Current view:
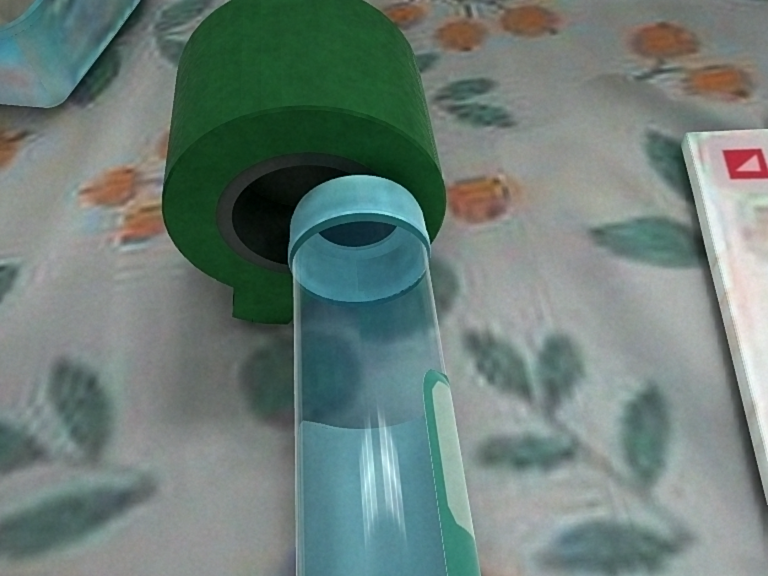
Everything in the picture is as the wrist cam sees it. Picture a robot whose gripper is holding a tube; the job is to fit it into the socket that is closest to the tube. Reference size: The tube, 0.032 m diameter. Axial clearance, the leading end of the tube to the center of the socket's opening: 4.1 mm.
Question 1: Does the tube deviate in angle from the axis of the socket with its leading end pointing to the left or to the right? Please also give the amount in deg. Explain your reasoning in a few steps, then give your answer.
Leading end at [356, 218]
50 mm back along its center line: [373, 411]
If it were straight, that would be at [377, 412]
The difference has a component of 4.5 px to the left
At about 5.22 px/mm, that's 4.5 / 5.22 = 0.9 mm
Its rear end leans asin(0.9 / 50) = 1° that way, so its leading end points to the right
Answer: 1 deg right

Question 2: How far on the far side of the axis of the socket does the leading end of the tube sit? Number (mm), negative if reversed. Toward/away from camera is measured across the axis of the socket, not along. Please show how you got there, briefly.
Leading end at [356, 218], socket at [308, 220]
Gap along the axis ≈ 4.1 mm
Pushed straight in, it lands at [355, 206]
Its miss has a component of 10.8 px nearer to the camera
Scale that way ≈ 2.83 px/mm
Offset = 10.8 / 2.83 = 3.8 mm
Answer: -3.8

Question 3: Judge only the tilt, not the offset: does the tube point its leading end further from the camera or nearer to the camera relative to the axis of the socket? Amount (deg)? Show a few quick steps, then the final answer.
If it were straight, the tube would be seen about 48° from end-on
It's seen about 47° from end-on
Its rear end leans 48 - 47 = 1° nearer to the camera, so its leading end points further from the camera
Answer: 1 deg further

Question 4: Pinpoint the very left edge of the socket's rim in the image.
[232, 225]

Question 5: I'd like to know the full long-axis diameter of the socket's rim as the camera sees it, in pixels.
150

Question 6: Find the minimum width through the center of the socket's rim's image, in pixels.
101

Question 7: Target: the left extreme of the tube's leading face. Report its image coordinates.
[292, 222]

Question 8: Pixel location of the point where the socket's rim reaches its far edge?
[313, 266]

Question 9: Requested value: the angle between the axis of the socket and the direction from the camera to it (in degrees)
48

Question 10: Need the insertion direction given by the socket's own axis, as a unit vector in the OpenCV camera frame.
[-0.10, -0.80, 0.59]

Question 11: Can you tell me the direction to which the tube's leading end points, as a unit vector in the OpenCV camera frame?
[-0.09, -0.80, 0.60]

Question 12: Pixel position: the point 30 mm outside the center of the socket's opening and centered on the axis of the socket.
[313, 323]
